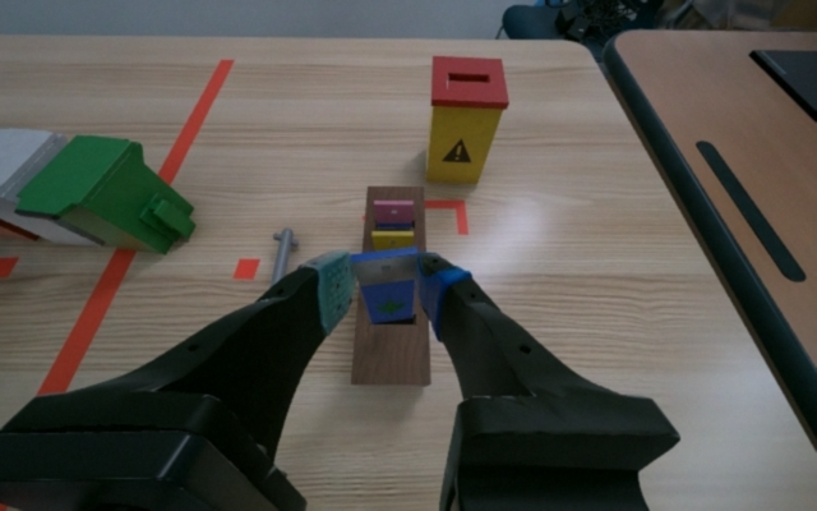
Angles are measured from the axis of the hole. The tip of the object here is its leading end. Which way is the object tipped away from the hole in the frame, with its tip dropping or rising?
dropping
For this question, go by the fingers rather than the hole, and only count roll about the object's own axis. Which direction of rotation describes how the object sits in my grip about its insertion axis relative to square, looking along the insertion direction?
Counterclockwise
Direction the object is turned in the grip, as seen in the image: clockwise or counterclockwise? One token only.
counterclockwise
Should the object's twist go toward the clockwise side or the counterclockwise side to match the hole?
clockwise
